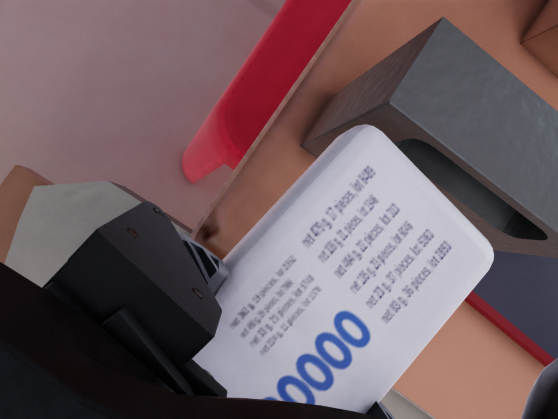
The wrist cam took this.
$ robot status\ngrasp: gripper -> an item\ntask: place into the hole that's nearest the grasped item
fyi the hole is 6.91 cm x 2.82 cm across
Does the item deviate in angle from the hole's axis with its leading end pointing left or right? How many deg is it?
Right, 8.8°
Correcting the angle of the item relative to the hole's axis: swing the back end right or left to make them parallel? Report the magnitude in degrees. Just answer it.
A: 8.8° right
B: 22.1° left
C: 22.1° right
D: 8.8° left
A
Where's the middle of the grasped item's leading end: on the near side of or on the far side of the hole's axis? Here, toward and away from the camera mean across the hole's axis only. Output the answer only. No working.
Near side
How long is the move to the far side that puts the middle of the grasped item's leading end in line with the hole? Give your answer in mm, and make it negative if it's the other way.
25.8
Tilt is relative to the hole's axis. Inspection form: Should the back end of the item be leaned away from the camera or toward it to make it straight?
The back end should be leaned 3.7° away from the camera.
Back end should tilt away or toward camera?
away
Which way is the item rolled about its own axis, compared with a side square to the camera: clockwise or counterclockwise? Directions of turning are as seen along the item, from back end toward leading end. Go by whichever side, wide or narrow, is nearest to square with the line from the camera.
Clockwise
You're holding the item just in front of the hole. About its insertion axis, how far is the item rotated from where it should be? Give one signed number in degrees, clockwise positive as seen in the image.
-1.9°
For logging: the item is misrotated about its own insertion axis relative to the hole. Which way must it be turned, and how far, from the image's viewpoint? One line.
clockwise 1.9 degrees
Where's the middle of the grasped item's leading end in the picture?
[424, 186]
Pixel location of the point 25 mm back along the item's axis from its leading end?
[378, 239]
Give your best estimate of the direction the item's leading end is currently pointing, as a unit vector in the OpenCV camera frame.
[0.67, -0.72, 0.14]
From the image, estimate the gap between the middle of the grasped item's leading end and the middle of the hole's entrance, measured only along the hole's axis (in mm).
15.1 mm
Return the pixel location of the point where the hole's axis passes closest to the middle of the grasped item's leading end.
[448, 223]
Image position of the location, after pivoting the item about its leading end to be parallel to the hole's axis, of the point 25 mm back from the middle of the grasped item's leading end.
[387, 246]
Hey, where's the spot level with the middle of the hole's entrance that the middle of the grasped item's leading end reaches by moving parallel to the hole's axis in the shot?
[446, 151]
